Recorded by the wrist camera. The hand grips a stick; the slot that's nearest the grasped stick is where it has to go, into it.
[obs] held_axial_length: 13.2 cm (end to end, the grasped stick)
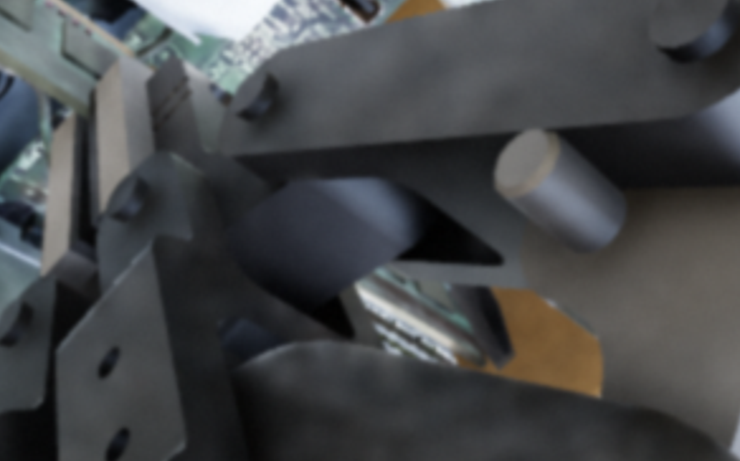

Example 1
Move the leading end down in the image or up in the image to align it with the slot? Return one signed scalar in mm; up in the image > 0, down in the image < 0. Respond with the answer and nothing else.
+4
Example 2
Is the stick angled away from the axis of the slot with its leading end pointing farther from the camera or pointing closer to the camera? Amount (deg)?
2 degrees closer
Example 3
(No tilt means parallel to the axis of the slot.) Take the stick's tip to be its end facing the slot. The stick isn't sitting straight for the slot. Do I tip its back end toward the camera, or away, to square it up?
Toward
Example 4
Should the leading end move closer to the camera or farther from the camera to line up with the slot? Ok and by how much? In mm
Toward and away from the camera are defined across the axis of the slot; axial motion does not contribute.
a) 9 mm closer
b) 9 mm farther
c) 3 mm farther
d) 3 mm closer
c
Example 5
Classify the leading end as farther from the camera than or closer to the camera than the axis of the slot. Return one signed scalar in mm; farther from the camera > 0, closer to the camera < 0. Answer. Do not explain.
-3
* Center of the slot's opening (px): (472, 297)
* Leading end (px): (460, 313)
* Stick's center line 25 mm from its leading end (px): (365, 250)
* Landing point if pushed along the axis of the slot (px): (468, 318)
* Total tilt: 2 degrees
